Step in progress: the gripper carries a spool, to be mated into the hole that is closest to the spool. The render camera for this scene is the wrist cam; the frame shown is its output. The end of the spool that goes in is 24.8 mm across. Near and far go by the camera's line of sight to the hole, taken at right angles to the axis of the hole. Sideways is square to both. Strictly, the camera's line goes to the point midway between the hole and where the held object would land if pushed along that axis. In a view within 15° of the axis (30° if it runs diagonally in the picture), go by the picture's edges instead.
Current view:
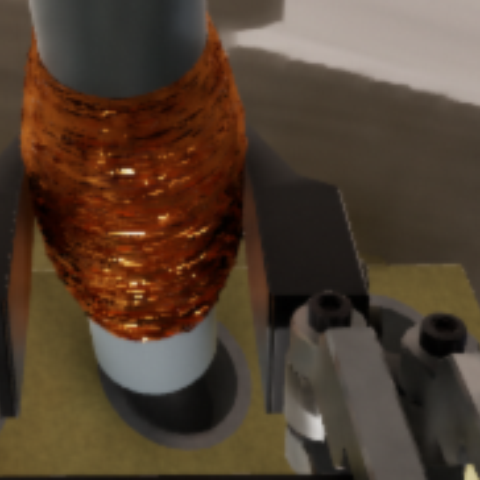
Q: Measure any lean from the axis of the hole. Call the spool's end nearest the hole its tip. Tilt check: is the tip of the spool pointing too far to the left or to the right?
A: right
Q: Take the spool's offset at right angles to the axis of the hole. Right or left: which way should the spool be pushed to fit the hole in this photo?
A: It should be pushed to the right.
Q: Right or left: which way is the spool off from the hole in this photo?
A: It's off to the left.
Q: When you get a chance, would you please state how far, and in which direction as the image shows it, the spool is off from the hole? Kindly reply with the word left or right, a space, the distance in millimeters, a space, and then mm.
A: left 7.2 mm
